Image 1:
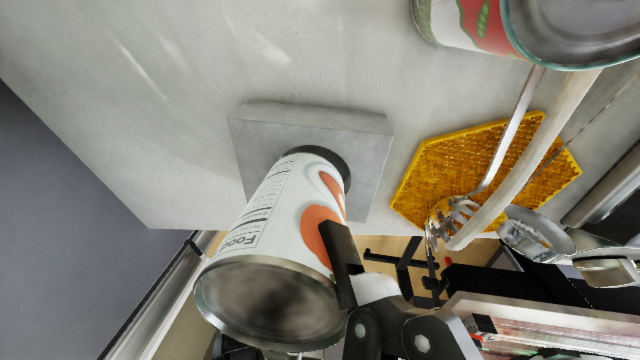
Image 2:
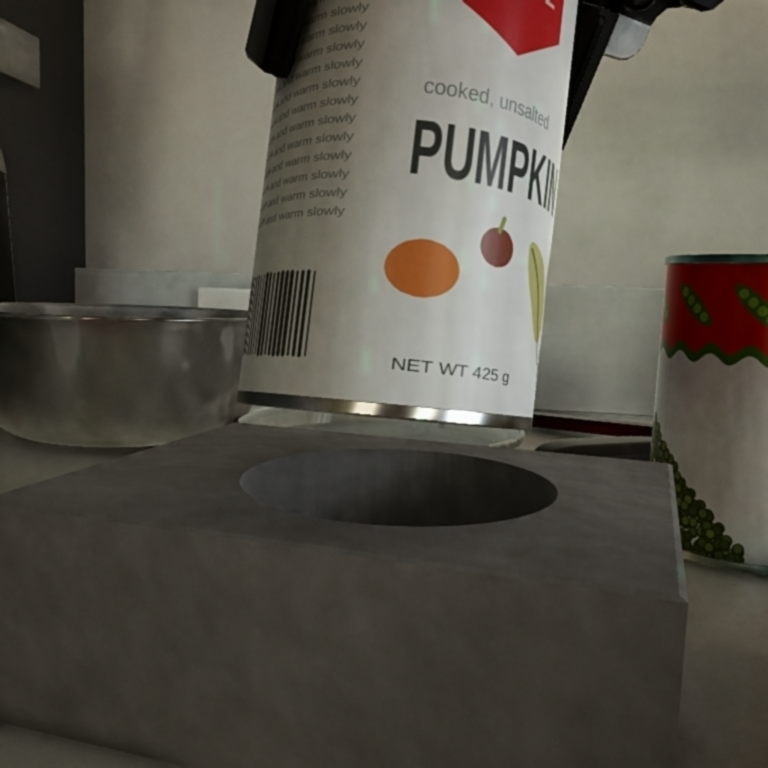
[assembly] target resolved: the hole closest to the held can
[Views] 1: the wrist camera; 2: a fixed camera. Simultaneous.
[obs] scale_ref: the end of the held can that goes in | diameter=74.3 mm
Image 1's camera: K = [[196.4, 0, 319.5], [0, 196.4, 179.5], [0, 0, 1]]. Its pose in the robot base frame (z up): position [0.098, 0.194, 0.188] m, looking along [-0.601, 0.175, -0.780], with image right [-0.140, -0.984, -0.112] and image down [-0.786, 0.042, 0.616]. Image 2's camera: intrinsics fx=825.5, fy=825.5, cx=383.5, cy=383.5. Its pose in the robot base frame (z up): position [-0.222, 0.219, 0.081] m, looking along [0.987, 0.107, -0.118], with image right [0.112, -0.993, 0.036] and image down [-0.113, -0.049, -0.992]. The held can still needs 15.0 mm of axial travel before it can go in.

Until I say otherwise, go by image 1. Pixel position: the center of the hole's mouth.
[312, 179]

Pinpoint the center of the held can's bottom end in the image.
[305, 188]

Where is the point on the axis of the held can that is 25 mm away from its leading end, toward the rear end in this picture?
[301, 203]

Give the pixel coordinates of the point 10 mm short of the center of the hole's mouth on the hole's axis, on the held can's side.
[311, 186]

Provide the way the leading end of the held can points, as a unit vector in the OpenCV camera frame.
[0.08, -0.48, 0.87]

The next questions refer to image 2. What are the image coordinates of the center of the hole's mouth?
[398, 480]

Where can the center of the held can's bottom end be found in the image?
[383, 418]

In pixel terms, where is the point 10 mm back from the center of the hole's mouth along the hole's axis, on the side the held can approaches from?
[400, 440]

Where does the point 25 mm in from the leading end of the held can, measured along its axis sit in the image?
[394, 319]

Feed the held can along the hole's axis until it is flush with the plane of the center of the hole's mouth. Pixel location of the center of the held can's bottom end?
[381, 477]

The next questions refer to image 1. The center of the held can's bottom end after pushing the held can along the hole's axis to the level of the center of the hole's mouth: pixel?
[307, 178]

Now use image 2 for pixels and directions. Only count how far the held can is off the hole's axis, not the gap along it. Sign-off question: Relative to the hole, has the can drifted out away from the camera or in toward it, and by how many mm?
Out away from the camera, 2.2 mm

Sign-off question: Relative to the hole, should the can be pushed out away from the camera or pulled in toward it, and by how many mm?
In toward the camera, 2.2 mm

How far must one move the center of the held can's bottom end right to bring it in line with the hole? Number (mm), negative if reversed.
4.3

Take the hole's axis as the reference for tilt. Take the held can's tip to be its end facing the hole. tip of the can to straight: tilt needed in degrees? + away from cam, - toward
+9°

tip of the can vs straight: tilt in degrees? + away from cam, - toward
-9°
